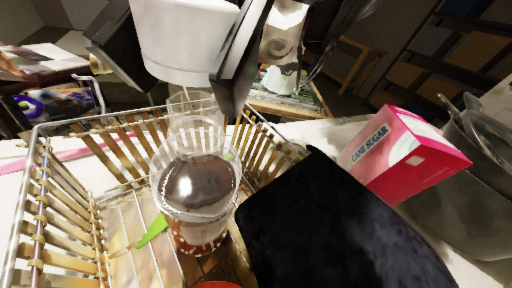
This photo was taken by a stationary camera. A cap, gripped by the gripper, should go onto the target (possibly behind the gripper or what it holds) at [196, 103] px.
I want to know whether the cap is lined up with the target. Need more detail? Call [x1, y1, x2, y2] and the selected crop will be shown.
[60, 0, 270, 210]
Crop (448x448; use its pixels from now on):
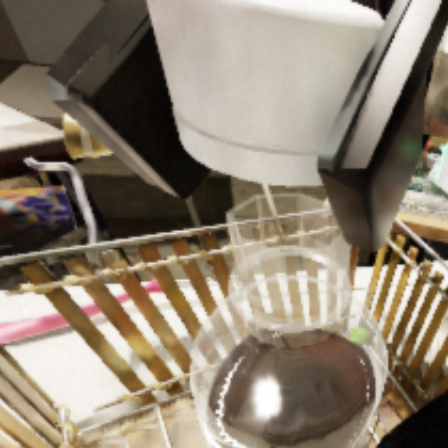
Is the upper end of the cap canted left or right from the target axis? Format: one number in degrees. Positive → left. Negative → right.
2
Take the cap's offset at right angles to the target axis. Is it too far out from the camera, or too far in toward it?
Too far in toward the camera, 6.9 mm.
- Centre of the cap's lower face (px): (286, 143)
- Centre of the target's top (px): (291, 220)
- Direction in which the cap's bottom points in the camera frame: [-0.18, 0.70, 0.69]
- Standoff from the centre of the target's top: 19.1 mm
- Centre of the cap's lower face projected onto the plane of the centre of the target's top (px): (291, 237)
